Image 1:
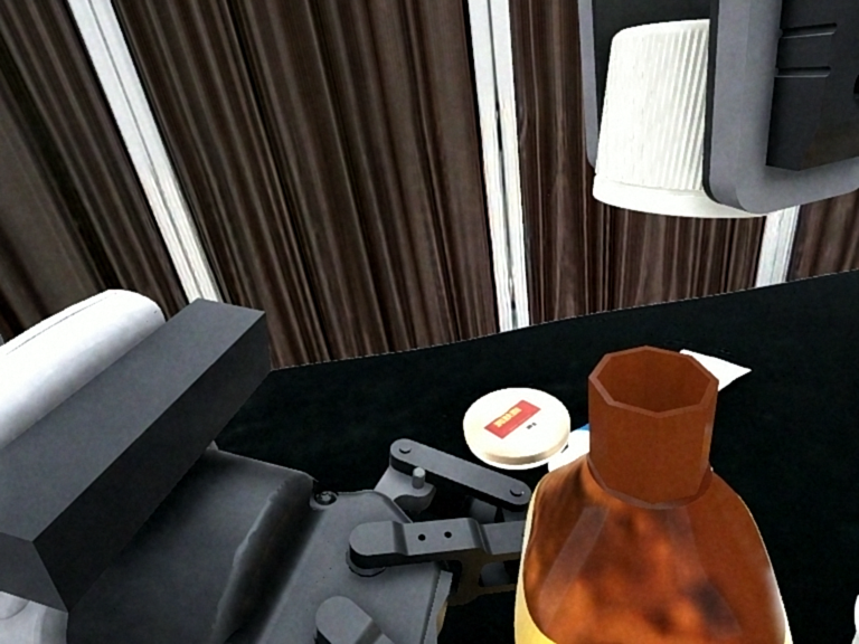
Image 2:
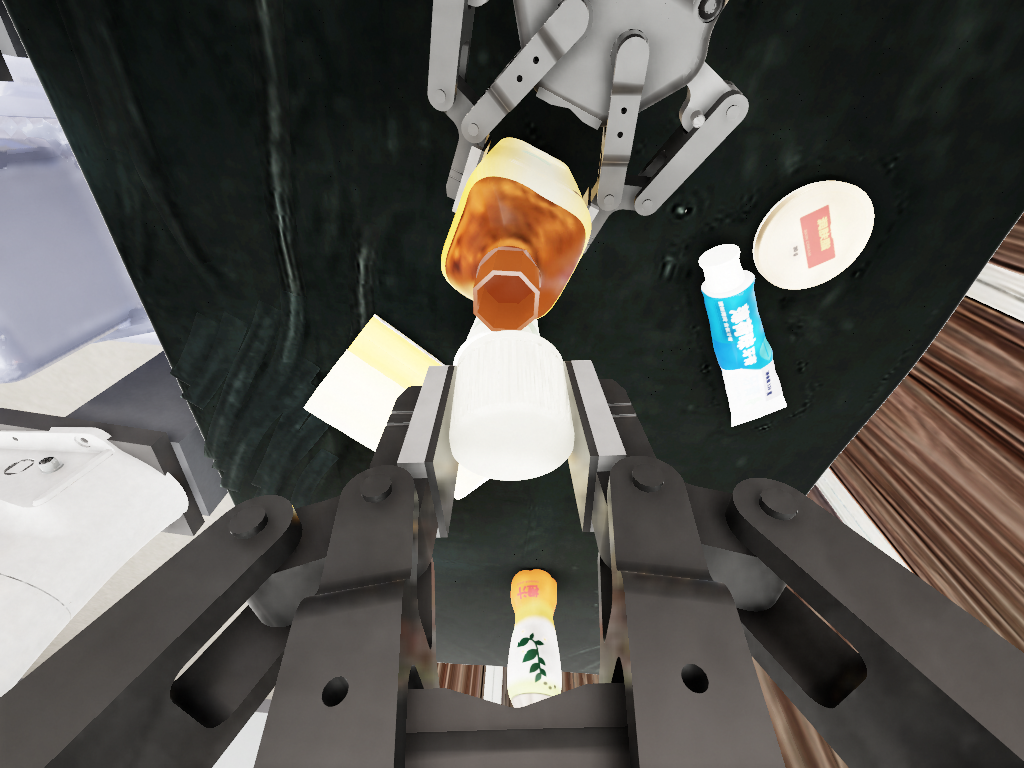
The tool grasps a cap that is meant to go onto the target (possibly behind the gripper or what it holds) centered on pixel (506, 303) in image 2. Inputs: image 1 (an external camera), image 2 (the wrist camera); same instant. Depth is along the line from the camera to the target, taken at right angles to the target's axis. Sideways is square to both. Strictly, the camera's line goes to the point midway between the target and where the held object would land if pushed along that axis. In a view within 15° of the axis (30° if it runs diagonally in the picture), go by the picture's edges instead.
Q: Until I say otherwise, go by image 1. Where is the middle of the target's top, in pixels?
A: [651, 378]
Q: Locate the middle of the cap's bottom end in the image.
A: [681, 199]
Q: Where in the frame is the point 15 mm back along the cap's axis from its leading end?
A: [700, 103]
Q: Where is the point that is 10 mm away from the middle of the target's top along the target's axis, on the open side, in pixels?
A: [654, 334]
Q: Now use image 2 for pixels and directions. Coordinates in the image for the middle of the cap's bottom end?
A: [510, 372]
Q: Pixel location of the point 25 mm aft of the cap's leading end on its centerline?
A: [511, 447]
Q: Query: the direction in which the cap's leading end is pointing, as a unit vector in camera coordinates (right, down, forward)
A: [-0.02, -0.70, 0.71]
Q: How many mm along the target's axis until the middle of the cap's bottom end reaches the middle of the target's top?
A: 33.7 mm
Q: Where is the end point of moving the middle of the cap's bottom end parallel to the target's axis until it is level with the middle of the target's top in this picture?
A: [515, 318]
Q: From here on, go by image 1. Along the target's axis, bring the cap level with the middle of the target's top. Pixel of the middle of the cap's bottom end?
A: [669, 363]
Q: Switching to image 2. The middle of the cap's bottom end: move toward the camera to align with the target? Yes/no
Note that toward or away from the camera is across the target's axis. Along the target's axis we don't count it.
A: yes
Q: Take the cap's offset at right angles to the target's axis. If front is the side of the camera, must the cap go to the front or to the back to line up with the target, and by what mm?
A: To the front, 5.1 mm.
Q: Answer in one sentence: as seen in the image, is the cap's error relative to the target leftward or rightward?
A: Its error is rightward.
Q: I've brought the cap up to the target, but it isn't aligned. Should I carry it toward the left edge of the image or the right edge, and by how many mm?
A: The left edge, 3.5 mm
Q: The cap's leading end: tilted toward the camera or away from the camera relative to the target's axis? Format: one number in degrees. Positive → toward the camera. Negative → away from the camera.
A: 9
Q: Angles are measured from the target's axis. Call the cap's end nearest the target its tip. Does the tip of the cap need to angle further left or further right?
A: Further right
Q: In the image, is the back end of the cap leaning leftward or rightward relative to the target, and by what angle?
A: Rightward, 4°
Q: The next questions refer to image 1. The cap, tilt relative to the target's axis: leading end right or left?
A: left
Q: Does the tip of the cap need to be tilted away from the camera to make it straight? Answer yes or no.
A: yes
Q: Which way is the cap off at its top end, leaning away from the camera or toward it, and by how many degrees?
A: Away from the camera, 8°
